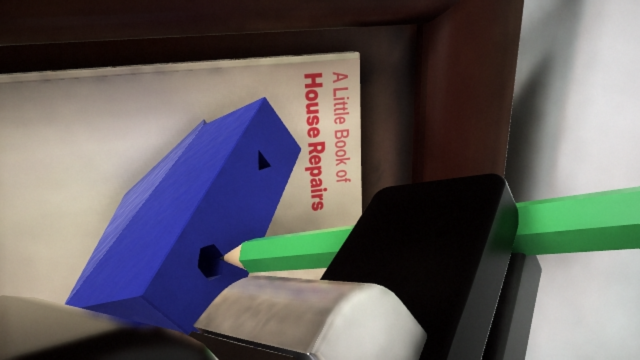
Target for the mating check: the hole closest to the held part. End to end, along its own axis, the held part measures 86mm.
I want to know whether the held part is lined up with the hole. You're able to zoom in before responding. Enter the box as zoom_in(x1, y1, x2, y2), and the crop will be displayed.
zoom_in(180, 190, 350, 360)
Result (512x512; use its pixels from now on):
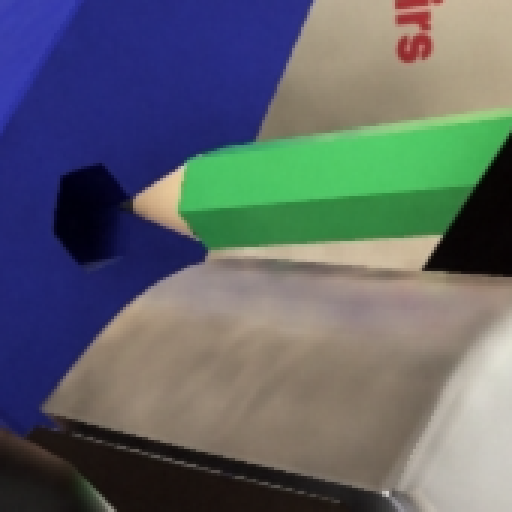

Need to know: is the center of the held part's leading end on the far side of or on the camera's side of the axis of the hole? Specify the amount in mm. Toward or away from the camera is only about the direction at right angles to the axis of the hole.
far side, 2 mm

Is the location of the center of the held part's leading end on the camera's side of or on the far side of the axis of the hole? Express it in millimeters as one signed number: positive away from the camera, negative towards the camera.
2

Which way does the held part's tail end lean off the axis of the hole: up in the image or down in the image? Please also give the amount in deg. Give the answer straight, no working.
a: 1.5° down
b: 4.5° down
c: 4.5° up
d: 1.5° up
b

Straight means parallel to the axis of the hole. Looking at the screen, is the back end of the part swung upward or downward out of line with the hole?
downward

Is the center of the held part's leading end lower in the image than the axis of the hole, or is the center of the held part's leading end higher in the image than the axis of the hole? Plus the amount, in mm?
0 mm

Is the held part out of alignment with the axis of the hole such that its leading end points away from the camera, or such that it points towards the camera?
away

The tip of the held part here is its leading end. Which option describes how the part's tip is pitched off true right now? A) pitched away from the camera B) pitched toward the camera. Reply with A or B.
A

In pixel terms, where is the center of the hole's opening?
(94, 216)

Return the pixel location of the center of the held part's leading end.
(121, 206)

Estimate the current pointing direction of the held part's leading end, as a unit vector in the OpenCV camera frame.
[-0.77, 0.18, 0.61]

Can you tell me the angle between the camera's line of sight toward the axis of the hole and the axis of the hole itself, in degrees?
44.2°

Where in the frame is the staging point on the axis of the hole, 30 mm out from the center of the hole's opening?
(409, 144)

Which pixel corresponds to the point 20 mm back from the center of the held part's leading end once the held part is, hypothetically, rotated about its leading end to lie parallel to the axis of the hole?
(320, 160)

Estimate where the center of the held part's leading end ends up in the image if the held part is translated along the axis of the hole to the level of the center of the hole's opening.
(110, 209)
